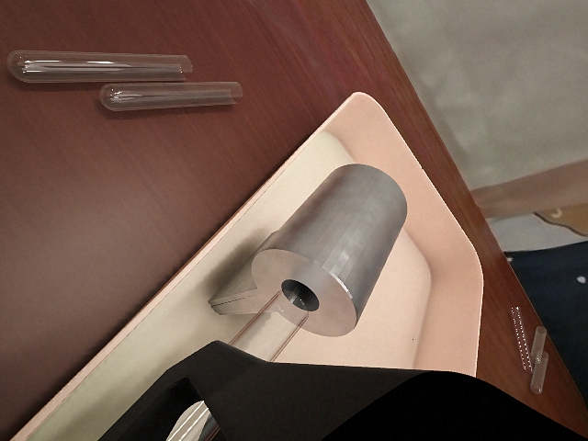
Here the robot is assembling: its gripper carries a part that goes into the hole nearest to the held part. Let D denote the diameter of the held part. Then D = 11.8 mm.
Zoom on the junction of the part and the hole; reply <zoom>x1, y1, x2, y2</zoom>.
<zoom>200, 260, 330, 390</zoom>
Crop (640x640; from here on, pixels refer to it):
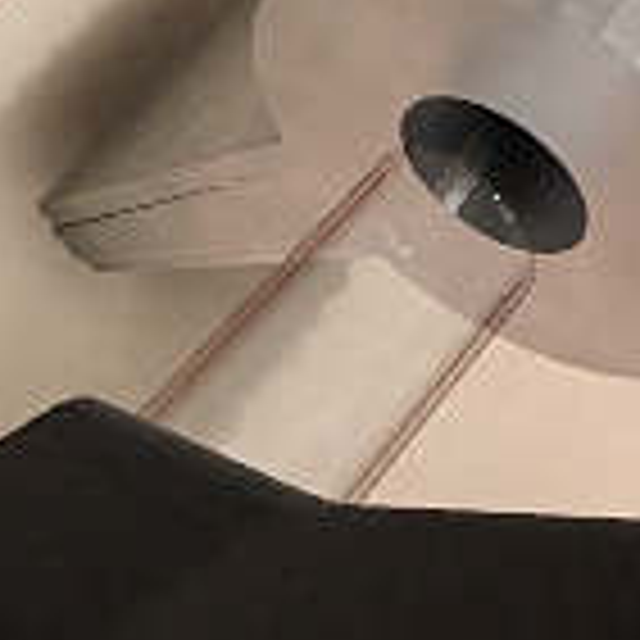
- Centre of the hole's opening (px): [491, 176]
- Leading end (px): [454, 224]
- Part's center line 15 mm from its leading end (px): [297, 403]
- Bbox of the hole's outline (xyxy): [400, 96, 587, 254]
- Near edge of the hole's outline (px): [524, 128]
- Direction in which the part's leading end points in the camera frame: [0.56, -0.45, 0.70]
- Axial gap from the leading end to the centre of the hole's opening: 2.8 mm
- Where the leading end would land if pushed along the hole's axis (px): [477, 190]
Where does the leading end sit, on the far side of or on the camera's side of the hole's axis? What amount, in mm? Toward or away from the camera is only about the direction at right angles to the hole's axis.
Far side, 2.3 mm
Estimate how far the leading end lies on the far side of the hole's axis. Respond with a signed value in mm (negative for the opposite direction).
2.3
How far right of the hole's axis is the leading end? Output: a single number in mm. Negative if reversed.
-0.2
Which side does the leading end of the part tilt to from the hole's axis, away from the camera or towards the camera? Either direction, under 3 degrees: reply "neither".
Away
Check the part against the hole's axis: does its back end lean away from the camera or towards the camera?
Towards
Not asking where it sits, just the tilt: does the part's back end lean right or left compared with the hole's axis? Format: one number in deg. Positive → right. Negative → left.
-6
